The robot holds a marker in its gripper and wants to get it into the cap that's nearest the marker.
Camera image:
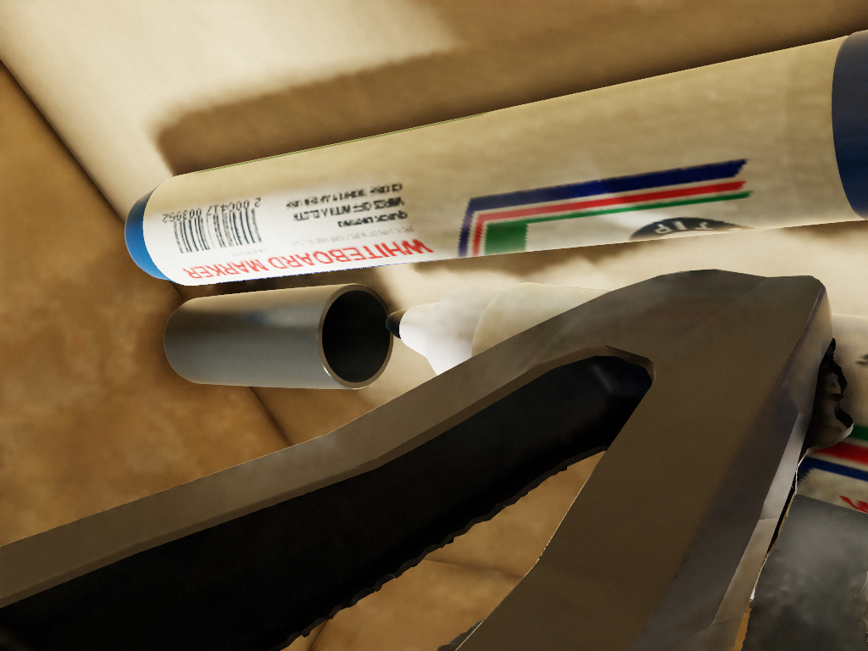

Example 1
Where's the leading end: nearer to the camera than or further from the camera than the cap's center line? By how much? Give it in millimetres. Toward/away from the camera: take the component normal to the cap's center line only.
0 mm
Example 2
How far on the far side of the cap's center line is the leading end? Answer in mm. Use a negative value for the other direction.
0
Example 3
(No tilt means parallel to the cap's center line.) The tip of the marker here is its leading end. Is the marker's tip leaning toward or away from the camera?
It's leaning away from the camera.
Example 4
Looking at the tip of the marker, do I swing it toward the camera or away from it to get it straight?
Toward
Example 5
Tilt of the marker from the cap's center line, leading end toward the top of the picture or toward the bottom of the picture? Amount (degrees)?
up, 7 degrees
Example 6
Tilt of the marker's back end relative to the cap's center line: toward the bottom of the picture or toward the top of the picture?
down
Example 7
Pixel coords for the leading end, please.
(390, 321)
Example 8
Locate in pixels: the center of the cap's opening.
(357, 335)
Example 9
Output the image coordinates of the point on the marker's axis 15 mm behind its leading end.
(456, 334)
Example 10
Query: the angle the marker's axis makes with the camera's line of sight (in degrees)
34 degrees
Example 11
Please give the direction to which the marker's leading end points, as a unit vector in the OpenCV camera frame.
[-0.59, -0.11, 0.80]
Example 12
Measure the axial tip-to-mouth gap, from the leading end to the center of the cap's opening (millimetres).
7 mm
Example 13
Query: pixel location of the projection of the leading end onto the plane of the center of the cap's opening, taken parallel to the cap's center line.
(357, 323)
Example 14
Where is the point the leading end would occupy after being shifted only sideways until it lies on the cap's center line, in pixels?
(390, 334)
